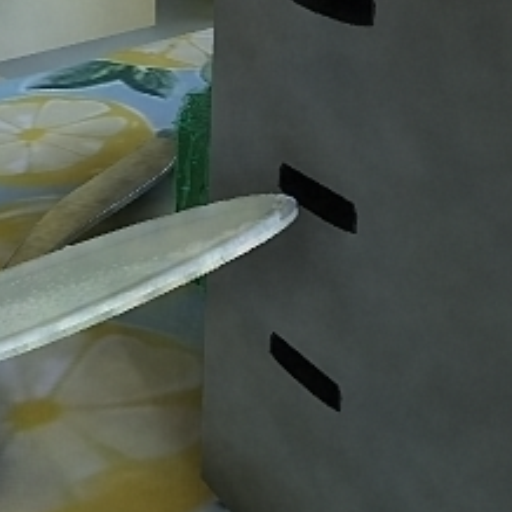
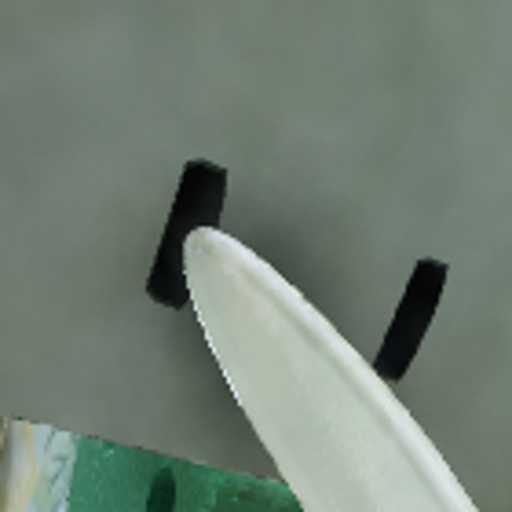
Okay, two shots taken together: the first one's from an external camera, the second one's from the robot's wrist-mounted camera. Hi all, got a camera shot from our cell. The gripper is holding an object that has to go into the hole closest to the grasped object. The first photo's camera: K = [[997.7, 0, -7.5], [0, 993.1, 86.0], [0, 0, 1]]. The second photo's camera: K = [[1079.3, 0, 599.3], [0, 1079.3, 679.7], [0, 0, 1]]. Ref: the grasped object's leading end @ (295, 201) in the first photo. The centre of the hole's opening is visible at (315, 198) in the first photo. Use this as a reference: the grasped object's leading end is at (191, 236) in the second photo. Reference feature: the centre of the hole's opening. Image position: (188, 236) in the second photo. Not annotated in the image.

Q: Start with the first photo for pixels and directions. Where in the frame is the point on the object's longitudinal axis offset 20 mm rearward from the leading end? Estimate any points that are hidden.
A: (157, 254)

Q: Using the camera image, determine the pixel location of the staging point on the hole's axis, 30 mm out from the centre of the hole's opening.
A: (122, 247)

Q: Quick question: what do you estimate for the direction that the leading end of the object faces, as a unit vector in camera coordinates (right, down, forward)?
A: [0.93, -0.35, 0.06]

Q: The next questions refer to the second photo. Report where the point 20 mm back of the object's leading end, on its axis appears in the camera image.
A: (278, 358)

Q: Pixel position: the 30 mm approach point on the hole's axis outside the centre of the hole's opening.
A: (267, 349)

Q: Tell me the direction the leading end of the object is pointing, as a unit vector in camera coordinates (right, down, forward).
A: [-0.56, -0.75, 0.35]

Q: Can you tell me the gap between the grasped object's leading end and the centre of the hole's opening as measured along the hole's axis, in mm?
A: 4

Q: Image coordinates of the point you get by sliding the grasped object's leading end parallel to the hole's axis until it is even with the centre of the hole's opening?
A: (181, 222)

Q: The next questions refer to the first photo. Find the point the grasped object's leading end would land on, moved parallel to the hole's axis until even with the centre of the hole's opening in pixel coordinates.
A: (321, 194)

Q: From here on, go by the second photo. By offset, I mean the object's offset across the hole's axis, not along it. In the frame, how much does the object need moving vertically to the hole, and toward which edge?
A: 2 mm, toward the bottom edge

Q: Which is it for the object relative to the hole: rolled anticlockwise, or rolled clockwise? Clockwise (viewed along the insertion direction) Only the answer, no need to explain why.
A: clockwise

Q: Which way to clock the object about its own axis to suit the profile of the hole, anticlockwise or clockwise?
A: anticlockwise

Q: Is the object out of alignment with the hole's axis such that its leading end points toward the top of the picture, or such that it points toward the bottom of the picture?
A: up

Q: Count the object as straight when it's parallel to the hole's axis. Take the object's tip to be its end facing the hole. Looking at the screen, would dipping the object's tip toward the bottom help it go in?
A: Yes

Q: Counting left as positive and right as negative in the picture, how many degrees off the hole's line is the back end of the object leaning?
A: -7°

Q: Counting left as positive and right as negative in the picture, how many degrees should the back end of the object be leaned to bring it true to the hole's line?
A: 7°

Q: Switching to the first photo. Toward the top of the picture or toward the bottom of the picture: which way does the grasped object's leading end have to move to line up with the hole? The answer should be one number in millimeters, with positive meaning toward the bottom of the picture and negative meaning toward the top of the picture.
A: 0

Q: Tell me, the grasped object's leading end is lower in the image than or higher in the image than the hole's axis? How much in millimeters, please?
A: 0 mm

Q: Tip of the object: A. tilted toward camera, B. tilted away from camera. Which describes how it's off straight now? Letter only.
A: A

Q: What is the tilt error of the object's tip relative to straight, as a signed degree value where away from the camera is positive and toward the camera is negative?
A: -18°
